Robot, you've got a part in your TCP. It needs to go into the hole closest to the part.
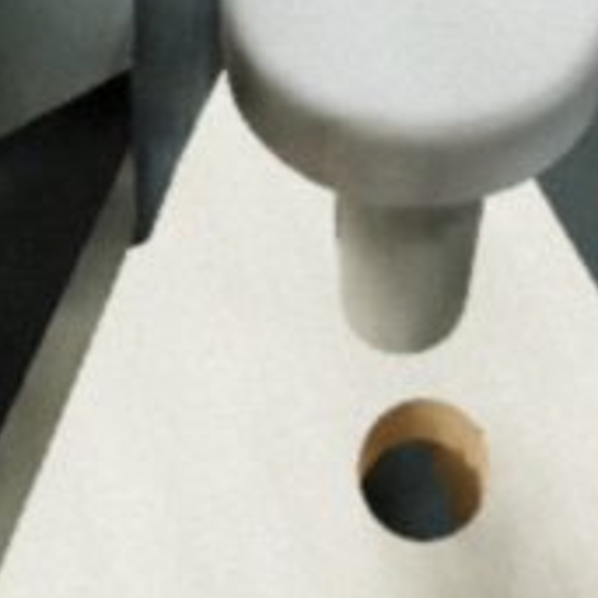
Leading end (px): (403, 293)
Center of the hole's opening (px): (424, 467)
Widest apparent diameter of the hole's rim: 144 px
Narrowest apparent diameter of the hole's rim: 132 px
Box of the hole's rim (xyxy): [357, 398, 490, 541]
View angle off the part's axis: 27.8°
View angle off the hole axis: 20.3°
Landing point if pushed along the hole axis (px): (396, 376)
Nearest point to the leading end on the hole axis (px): (435, 388)
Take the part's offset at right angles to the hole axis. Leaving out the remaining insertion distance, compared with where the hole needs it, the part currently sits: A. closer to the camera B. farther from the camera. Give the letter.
B
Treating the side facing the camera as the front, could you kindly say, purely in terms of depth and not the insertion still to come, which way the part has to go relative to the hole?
Toward the front
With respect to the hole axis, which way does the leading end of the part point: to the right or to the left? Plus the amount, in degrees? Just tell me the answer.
Right, 0.9°
